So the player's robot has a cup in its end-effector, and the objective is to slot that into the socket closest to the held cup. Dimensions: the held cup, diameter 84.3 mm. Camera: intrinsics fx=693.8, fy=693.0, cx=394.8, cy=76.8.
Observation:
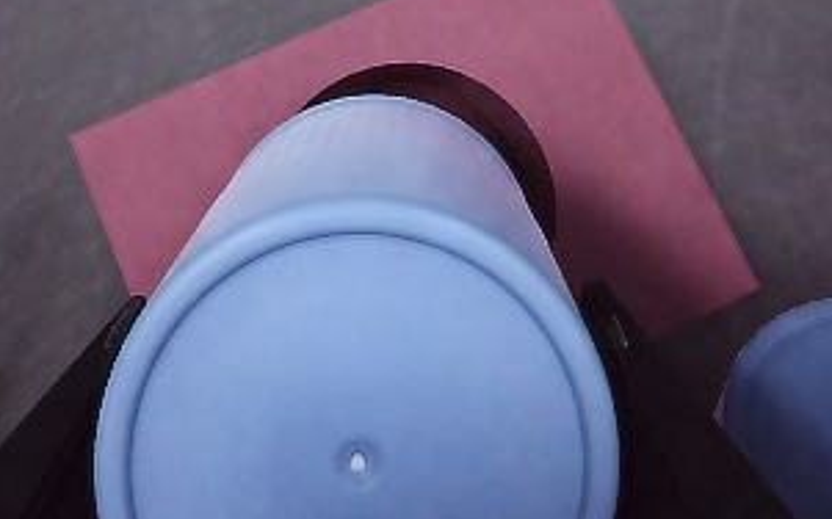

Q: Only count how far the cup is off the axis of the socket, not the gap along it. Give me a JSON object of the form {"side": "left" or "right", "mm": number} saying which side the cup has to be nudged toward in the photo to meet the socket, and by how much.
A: {"side": "right", "mm": 9.8}

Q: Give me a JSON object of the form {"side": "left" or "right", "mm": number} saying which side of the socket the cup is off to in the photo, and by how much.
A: {"side": "left", "mm": 9.8}

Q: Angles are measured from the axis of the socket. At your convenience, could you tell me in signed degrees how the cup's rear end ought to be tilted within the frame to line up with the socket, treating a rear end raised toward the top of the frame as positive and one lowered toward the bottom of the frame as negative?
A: +6.4°

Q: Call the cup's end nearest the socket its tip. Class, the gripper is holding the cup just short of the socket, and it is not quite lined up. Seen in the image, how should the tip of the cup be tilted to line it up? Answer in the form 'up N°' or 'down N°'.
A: down 6.4°

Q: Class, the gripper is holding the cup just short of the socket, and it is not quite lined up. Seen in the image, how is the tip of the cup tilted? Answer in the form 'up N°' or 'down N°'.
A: up 6.4°

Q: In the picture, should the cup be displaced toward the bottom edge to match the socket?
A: No
